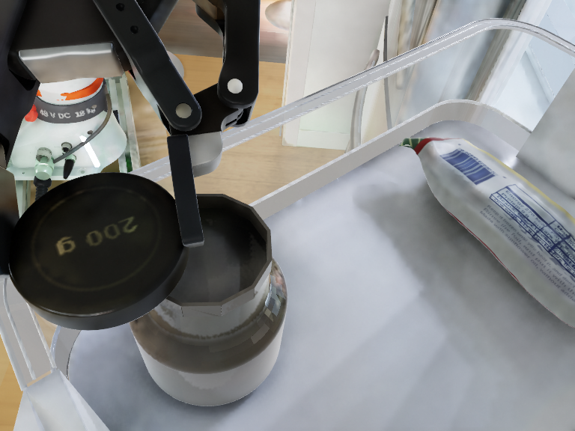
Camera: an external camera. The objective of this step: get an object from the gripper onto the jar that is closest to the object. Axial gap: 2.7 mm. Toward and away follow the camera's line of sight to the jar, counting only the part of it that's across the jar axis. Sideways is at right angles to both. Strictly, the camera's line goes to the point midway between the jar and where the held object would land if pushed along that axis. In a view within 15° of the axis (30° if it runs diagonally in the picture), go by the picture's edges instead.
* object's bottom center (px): (106, 253)
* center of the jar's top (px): (204, 244)
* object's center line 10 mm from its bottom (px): (99, 238)
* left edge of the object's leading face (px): (18, 276)
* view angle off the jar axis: 34 degrees
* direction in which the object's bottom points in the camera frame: [-0.06, 0.58, 0.81]
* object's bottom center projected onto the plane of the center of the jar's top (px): (108, 257)
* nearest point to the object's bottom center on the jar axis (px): (203, 240)
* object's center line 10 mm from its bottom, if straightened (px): (100, 237)

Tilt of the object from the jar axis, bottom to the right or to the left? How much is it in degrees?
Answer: 2 degrees right

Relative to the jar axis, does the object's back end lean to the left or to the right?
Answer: left

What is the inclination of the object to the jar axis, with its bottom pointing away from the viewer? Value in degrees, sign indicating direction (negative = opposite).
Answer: 1

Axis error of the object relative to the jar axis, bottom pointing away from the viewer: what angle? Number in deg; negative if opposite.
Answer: 1
